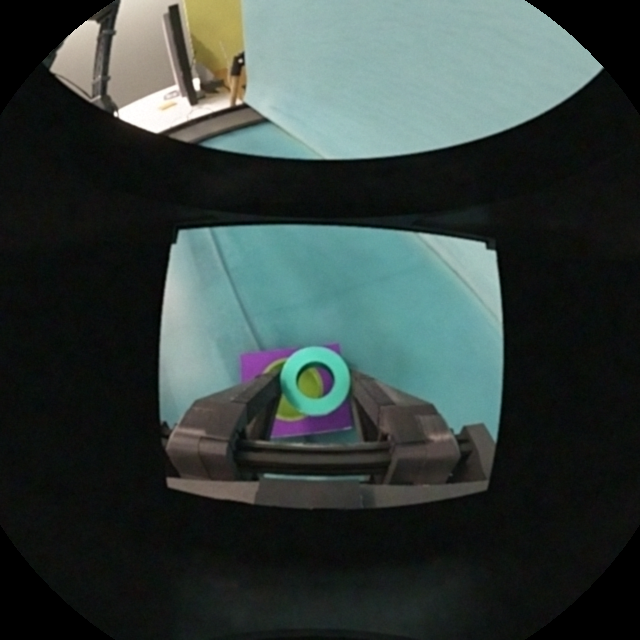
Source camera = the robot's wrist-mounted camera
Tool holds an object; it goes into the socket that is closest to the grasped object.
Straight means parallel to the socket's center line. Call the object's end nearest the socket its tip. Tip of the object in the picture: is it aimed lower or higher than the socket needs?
higher

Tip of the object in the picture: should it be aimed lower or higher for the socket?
lower

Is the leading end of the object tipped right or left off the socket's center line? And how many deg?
0 degrees

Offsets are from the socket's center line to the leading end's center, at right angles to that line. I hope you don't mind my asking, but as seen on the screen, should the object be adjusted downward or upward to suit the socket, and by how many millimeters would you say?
Upward, 1.4 mm

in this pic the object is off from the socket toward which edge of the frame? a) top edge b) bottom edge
b
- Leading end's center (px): (315, 384)
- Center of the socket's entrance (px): (290, 388)
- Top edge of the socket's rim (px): (291, 360)
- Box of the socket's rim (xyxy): [261, 361, 319, 417]
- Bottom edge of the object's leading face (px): (315, 415)
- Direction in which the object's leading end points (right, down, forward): [-0.01, 0.39, 0.92]
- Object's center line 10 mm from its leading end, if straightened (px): (315, 381)
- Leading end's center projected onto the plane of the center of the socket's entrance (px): (315, 390)
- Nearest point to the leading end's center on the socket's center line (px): (287, 382)
